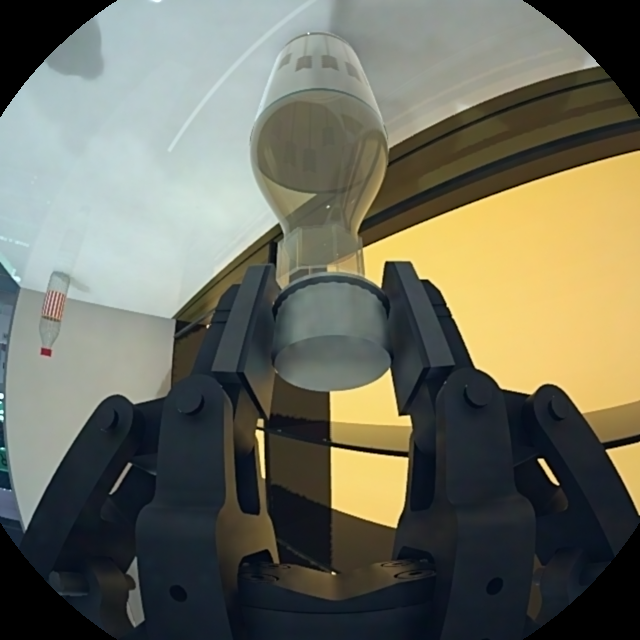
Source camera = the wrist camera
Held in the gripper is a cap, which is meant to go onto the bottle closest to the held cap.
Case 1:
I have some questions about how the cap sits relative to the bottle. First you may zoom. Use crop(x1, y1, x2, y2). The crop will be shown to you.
crop(250, 240, 460, 450)
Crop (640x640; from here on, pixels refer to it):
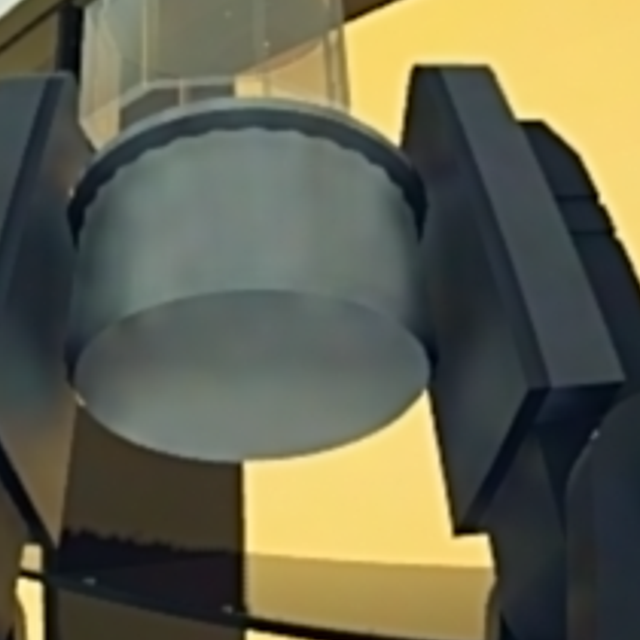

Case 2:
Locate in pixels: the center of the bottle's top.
[218, 135]

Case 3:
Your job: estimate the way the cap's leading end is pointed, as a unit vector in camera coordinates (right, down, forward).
[0.00, -0.78, 0.63]

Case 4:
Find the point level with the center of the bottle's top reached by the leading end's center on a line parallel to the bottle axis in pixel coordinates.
[245, 134]

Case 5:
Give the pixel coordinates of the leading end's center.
[247, 234]

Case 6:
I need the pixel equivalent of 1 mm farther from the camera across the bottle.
4.1

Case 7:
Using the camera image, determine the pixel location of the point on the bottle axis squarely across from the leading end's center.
[220, 235]

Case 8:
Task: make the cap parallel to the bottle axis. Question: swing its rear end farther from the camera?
yes

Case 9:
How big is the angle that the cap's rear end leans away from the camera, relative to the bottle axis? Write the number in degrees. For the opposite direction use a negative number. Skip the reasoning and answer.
-24
